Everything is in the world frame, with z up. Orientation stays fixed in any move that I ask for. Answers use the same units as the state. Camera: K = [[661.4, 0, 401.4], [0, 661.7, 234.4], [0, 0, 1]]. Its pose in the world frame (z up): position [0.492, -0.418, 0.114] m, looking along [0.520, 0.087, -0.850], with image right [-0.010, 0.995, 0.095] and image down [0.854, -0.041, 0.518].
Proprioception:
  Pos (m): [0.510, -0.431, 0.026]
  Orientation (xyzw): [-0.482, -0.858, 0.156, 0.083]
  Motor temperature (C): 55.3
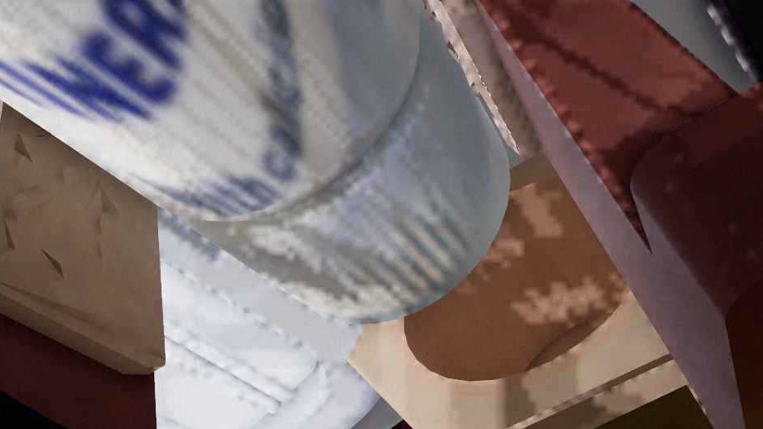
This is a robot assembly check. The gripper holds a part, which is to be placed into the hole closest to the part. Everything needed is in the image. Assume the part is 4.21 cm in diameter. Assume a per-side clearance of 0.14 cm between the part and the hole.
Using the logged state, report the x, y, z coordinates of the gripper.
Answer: [0.510, -0.431, 0.026]

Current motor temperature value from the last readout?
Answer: 55.3 C

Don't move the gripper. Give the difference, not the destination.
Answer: [0.000, 0.000, 0.000]
